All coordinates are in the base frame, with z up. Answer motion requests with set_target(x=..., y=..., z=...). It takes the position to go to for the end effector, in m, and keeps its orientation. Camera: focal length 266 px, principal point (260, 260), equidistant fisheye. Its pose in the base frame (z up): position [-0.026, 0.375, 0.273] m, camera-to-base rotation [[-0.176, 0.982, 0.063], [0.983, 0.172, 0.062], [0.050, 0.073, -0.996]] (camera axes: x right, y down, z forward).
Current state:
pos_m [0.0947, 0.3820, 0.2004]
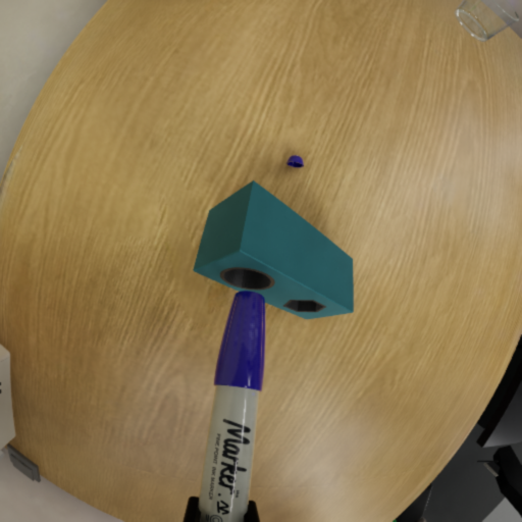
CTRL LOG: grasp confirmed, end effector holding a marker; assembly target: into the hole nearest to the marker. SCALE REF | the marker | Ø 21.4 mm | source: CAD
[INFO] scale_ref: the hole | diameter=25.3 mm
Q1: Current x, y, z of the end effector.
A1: [0.0947, 0.3820, 0.2004]
